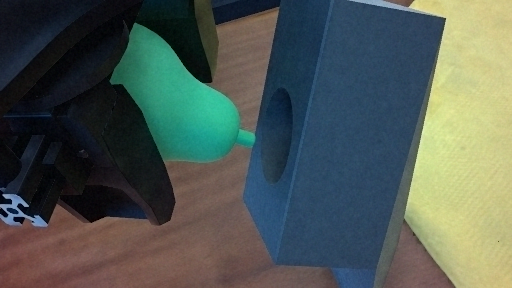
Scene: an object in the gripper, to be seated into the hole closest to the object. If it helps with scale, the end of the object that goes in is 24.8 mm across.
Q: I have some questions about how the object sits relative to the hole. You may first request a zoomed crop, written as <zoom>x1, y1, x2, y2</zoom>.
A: <zoom>110, 10, 360, 260</zoom>
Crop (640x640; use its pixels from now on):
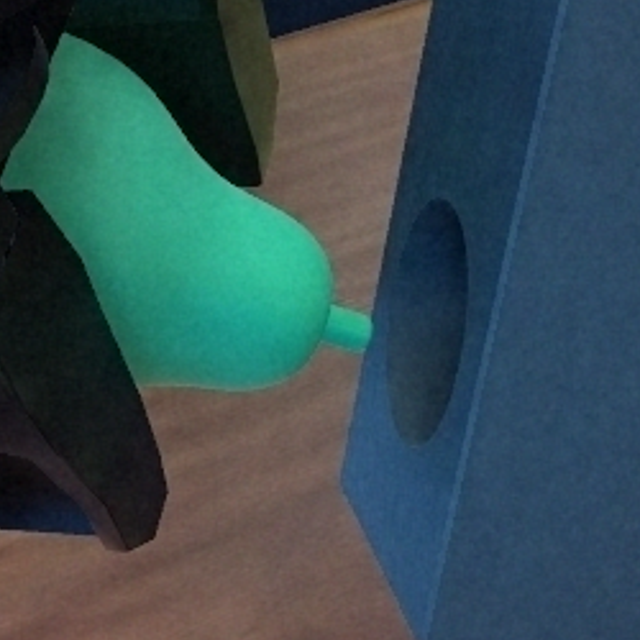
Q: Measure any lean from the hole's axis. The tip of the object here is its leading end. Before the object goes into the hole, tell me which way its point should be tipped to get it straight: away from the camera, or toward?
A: Toward
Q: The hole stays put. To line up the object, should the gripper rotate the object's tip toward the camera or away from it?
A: Rotate the tip 6° toward the camera.
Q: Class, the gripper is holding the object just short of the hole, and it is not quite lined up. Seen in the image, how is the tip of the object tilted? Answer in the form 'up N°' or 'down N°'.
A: down 10°
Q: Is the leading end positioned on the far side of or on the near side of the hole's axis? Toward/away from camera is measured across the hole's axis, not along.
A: far side
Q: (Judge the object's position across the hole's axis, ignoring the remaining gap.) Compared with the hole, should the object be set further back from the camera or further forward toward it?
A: Further forward
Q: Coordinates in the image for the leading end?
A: x=367, y=335
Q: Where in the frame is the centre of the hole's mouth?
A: x=424, y=322
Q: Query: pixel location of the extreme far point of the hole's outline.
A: x=389, y=319
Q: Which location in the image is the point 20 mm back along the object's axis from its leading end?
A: x=205, y=285
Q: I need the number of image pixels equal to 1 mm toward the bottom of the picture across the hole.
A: 9.2
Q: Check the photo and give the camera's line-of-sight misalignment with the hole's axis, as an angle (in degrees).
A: 72
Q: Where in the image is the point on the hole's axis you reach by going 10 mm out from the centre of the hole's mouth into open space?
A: x=335, y=312
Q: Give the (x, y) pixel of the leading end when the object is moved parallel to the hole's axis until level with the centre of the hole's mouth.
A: x=393, y=338
